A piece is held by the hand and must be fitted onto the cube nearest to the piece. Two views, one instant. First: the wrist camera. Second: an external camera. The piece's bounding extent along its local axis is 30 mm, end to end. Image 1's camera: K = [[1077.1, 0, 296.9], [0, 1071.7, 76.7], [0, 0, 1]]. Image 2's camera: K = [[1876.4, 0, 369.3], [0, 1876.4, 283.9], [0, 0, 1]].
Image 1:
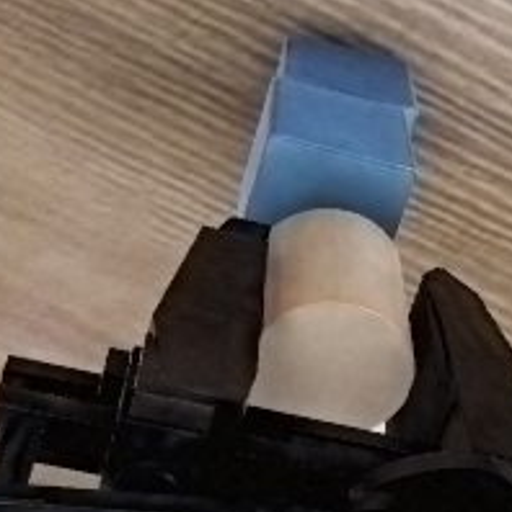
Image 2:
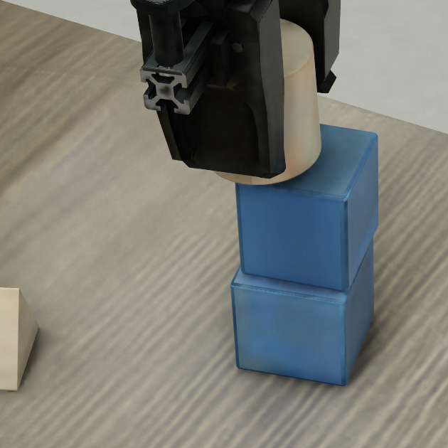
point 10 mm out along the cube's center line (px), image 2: (306, 121)
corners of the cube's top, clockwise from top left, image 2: (271, 113), (380, 131), (345, 199), (232, 180)
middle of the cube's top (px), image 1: (323, 217)
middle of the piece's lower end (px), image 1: (325, 271)
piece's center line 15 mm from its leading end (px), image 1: (327, 319)
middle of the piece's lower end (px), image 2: (262, 150)
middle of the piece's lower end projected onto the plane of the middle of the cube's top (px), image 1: (325, 265)
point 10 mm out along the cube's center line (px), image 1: (323, 244)
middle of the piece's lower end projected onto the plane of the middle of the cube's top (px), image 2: (263, 156)
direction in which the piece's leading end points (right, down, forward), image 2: [0.05, 0.76, 0.64]
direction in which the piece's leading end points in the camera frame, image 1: [0.00, -0.42, 0.91]
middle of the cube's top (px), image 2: (307, 155)
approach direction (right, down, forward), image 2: [0.01, 0.77, 0.64]
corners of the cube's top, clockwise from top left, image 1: (268, 132), (420, 171), (374, 296), (229, 260)
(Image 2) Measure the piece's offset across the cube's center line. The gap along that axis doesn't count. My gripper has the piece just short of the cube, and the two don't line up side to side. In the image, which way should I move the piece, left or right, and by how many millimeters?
Right, 11 mm
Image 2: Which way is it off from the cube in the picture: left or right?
Left
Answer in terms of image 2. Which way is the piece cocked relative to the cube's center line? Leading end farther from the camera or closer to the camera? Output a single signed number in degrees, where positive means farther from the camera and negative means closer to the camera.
0
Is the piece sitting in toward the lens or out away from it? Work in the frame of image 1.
out
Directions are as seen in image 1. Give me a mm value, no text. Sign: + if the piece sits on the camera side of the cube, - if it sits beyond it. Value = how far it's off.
-11
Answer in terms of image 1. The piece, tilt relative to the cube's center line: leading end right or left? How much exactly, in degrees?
0°
